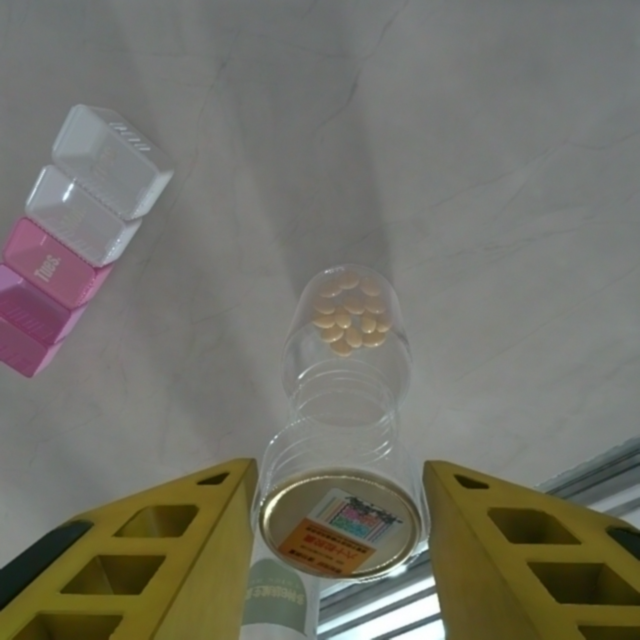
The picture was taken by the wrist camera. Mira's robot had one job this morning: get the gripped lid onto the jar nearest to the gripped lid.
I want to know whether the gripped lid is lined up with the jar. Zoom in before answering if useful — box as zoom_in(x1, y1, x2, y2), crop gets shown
zoom_in(200, 280, 480, 560)
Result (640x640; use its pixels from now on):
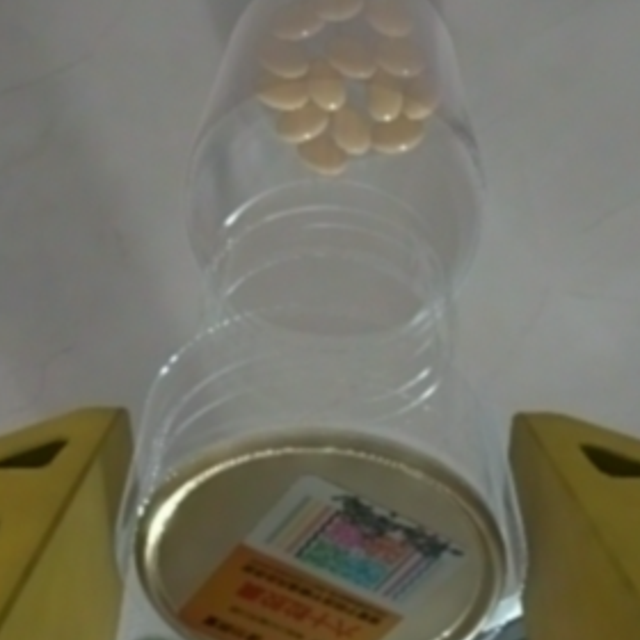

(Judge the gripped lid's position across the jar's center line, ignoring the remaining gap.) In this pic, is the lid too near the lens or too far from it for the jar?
Too near

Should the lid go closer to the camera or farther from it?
Farther

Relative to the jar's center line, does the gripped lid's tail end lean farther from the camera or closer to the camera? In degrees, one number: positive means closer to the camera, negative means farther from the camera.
0

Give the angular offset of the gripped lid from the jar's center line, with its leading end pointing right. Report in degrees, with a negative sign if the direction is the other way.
-2

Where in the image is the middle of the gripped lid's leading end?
(319, 445)

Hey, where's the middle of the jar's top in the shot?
(324, 350)

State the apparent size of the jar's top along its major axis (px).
257 px

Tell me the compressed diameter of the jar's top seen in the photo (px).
198 px

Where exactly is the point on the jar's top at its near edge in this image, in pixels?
(329, 243)

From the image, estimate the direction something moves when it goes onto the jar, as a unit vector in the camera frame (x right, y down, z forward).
[0.09, -0.42, 0.90]

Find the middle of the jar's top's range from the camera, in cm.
11.9 cm

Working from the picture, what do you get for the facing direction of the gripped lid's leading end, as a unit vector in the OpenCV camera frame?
[0.06, -0.43, 0.90]

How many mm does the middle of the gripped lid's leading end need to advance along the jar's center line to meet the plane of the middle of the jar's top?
19 mm

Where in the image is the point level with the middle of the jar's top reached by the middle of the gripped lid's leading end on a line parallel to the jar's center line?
(326, 328)
